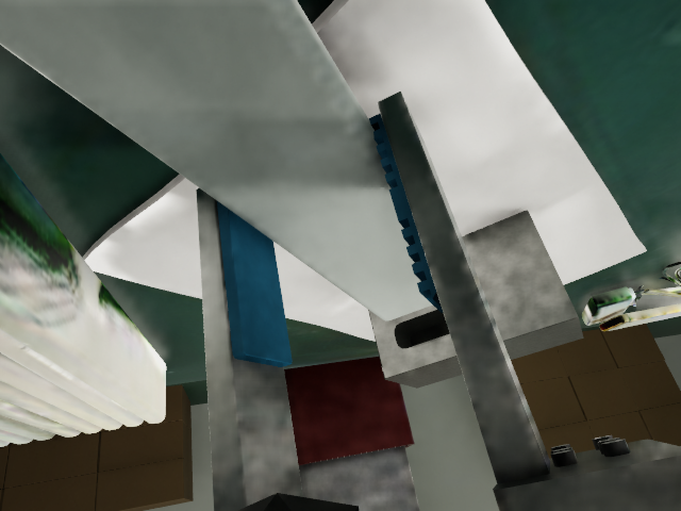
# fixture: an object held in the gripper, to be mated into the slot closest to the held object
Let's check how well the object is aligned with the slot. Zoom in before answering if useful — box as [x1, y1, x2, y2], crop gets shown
[230, 50, 650, 470]
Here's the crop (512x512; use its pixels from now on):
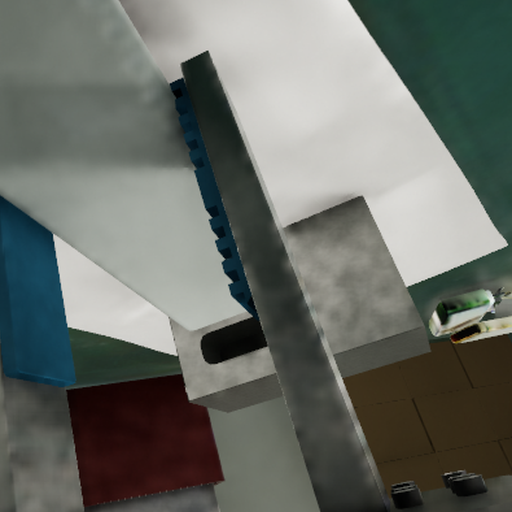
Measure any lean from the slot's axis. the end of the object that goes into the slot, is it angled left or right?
left
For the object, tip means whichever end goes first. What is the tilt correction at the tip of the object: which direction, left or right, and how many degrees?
Right, 4°
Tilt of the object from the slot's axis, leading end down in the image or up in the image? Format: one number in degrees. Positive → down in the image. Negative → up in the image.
2
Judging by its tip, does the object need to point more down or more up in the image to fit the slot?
up
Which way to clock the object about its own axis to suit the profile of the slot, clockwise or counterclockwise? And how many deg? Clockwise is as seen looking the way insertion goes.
clockwise, 1°
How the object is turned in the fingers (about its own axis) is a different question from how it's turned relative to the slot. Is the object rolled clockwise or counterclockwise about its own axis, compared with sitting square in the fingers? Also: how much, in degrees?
counterclockwise, 2°
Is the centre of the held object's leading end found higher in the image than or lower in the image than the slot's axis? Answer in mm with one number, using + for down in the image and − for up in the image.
-8.3
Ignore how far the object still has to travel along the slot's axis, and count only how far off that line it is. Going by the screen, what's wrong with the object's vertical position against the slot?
It's high
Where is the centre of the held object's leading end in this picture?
(231, 300)
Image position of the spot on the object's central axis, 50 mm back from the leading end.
(183, 248)
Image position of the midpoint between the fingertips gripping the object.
(99, 144)
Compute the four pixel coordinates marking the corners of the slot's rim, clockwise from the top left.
(197, 336), (296, 300), (308, 332), (205, 367)
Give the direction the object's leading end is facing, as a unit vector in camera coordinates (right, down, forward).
[0.43, 0.37, 0.82]
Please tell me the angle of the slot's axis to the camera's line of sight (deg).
21°
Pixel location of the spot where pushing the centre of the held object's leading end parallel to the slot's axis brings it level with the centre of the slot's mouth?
(249, 313)
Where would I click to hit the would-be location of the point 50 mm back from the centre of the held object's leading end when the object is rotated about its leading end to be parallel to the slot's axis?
(173, 254)
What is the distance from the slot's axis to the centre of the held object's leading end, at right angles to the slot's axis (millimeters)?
8.4 mm
